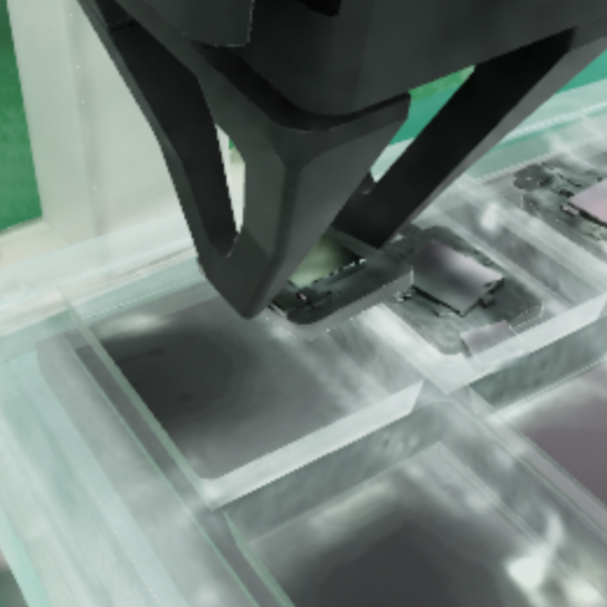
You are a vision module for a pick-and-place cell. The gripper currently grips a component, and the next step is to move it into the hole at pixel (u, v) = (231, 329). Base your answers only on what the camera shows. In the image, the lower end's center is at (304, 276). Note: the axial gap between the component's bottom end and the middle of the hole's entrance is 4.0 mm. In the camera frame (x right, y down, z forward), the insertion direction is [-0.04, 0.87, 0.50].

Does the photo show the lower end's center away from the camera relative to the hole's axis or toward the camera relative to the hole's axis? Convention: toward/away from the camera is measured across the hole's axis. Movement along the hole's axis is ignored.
away
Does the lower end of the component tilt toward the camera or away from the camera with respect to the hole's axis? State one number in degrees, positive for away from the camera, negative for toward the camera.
-5.4
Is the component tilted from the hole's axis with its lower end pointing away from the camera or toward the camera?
toward
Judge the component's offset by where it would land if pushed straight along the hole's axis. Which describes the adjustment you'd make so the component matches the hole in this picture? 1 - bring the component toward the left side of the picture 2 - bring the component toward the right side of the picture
1
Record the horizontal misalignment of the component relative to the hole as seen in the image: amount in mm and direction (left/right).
14.6 mm right
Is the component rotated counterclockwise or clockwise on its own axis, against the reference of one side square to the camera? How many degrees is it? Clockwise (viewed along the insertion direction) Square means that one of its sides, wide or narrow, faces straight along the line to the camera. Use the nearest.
counterclockwise, 34.7°
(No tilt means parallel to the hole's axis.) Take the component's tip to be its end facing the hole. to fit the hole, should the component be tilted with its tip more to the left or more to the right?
left
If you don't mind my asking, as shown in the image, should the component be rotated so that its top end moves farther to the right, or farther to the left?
Its top end should move 4.7° farther to the right.
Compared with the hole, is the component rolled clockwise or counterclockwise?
counterclockwise
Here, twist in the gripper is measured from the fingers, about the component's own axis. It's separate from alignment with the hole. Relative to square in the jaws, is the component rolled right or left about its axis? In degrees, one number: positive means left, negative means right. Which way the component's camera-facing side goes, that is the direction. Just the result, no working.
1.1
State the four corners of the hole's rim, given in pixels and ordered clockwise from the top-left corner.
(57, 285), (252, 220), (423, 378), (201, 483)
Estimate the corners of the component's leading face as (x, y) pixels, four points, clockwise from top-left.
(192, 271), (303, 222), (419, 282), (304, 344)
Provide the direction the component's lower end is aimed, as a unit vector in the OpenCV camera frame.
[0.05, 0.91, 0.42]
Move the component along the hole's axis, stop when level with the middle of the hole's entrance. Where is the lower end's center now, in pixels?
(304, 292)
